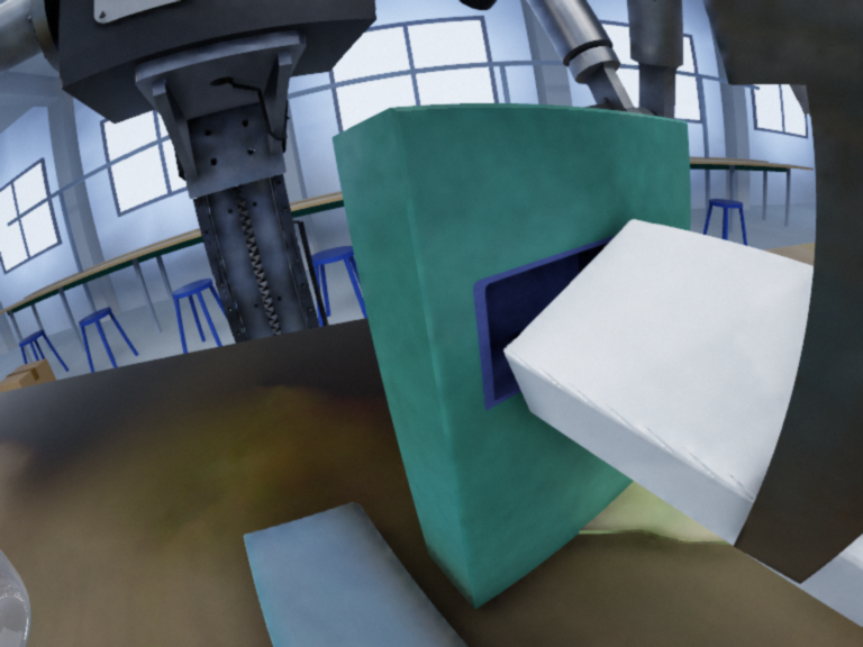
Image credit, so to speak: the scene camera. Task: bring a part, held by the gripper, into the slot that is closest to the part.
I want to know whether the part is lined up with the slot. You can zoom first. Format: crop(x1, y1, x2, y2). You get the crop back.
crop(320, 80, 850, 610)
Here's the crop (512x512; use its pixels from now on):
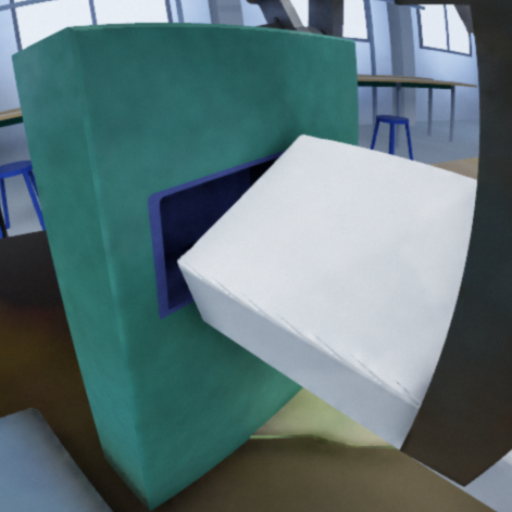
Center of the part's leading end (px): (255,220)
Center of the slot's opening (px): (249,219)
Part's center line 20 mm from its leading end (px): (337,252)
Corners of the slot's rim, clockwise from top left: (158,198), (305,148), (303,232), (168,310)
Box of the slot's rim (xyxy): [158, 148, 305, 310]
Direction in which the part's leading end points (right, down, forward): [-0.55, -0.32, 0.78]
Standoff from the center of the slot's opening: 2.2 mm
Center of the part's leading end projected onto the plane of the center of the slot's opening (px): (247,218)

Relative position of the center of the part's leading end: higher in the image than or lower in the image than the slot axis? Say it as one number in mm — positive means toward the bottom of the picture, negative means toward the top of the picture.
-0.1

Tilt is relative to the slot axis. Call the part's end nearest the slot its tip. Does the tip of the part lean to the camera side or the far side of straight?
It leans to the camera side, by 3°.

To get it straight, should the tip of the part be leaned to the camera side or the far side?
Lean it 3° to the far side.

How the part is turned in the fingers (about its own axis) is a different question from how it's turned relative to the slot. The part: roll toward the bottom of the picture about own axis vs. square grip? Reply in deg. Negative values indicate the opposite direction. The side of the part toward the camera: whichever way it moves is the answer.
1

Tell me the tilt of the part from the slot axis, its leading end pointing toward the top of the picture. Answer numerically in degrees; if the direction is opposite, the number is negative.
2

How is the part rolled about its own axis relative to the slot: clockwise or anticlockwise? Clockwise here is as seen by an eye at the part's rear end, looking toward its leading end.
Anticlockwise
